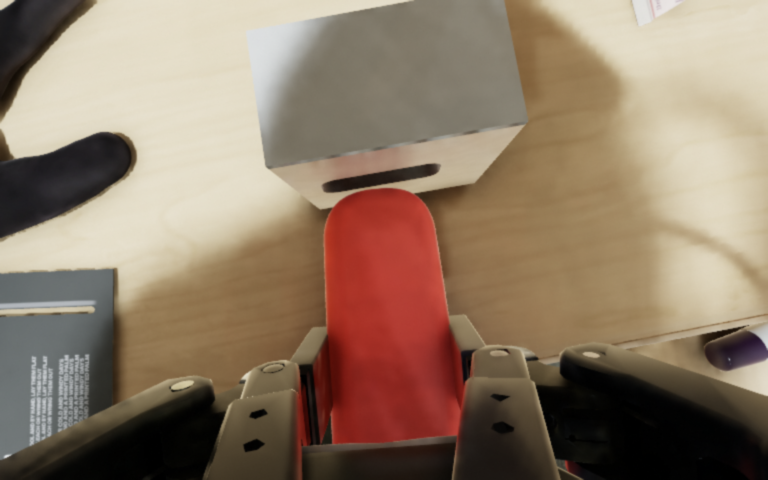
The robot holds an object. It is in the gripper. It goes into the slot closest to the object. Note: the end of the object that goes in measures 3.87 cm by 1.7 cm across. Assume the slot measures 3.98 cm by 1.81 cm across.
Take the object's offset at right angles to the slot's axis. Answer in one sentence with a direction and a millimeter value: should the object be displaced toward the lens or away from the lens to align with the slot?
It should be displaced 2.4 mm toward the lens.
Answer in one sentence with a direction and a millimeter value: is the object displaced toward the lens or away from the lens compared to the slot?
It is displaced 2.4 mm away from the lens.
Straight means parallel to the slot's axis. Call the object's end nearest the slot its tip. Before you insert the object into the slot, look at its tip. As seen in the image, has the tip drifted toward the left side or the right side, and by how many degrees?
The right side, 4.0 degrees
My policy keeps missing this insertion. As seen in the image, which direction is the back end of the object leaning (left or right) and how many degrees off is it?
Left, 4.0 degrees
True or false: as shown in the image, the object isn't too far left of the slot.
False
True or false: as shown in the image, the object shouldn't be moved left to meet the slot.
True
